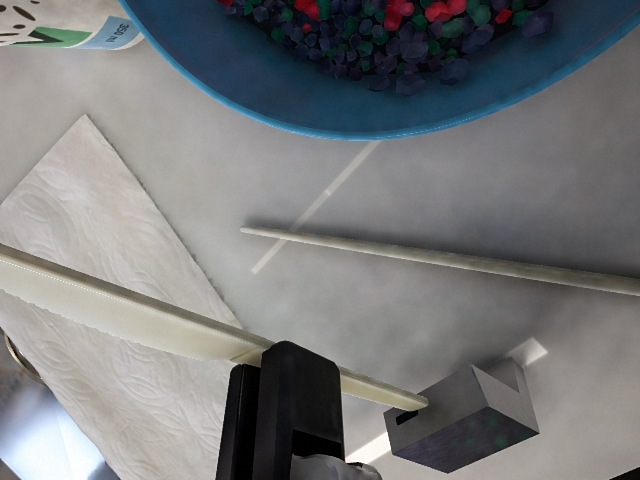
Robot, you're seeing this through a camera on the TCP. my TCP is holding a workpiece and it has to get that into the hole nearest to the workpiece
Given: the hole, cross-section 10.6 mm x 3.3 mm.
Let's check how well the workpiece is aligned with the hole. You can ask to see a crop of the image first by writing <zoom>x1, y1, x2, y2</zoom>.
<zoom>350, 320, 490, 460</zoom>
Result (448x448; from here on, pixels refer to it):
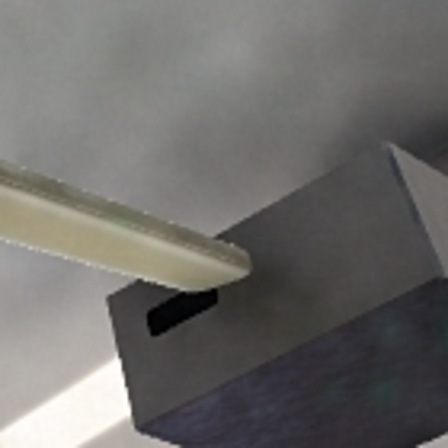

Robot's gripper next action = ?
Swing the workpiece's rear end 4 deg up in the image and 7 deg away from the camera, pivoting on its leading end. Roll it 6 deg counterclockwise, as seen from its rear end. Shift the workpiece 0.55 cm down in the image and 0.50 cm away from the camera. Then push it straight in.

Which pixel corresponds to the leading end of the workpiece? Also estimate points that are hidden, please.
(225, 273)

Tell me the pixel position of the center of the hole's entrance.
(181, 307)

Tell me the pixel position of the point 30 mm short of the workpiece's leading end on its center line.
(71, 223)

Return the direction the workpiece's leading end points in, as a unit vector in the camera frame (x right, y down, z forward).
[0.68, 0.42, 0.60]

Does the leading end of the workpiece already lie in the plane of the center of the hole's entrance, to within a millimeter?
Yes

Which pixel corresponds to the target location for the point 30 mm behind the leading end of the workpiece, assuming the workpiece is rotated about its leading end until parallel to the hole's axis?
(51, 194)

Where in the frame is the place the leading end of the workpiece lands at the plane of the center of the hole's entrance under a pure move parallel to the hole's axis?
(229, 275)

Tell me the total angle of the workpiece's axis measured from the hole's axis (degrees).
8 deg
